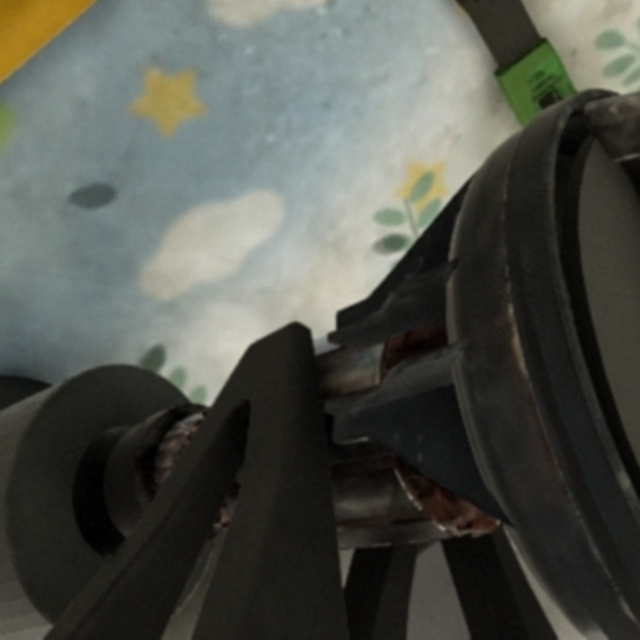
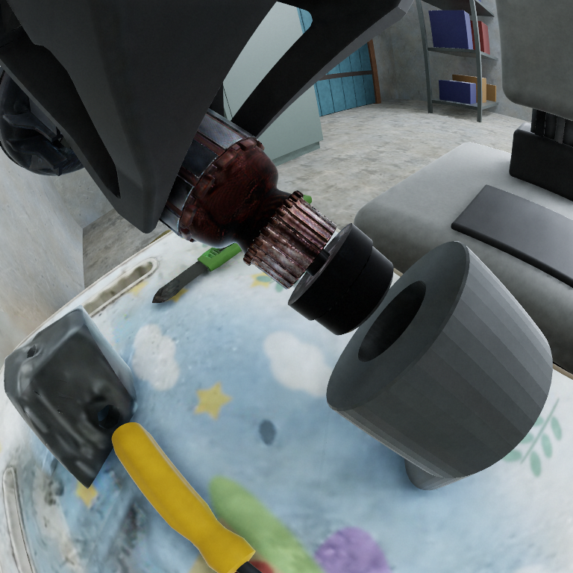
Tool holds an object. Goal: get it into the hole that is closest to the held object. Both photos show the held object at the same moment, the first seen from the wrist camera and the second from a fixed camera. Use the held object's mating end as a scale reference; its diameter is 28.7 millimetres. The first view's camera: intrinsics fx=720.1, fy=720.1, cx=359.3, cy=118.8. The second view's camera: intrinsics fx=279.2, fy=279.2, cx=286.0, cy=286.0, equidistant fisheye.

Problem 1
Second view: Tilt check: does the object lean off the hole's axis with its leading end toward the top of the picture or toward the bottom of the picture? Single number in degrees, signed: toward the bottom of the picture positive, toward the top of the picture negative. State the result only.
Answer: 0
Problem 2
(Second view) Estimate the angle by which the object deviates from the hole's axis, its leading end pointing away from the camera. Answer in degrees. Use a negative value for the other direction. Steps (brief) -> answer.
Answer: Leading end at [364, 299]
50 mm back along its center line: [225, 192]
If it were straight, that would be at [233, 198]
The difference has a component of 10.9 px nearer to the camera
At about 1.4 px/mm, that's 10.9 / 1.4 = 7.8 mm
Its back end leans asin(7.8 / 50) = 9° that way, so its leading end points further from the camera
=> +9
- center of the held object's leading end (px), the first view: [153, 480]
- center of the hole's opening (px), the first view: [127, 490]
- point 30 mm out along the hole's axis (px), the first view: [210, 463]
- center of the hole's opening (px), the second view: [390, 320]
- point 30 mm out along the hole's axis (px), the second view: [311, 256]
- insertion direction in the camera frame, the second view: [0.78, 0.62, -0.07]
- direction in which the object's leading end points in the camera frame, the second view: [0.79, 0.60, 0.08]
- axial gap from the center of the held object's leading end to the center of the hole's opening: 10.1 mm
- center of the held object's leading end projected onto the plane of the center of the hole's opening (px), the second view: [390, 321]
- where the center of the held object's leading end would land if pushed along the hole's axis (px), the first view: [127, 489]
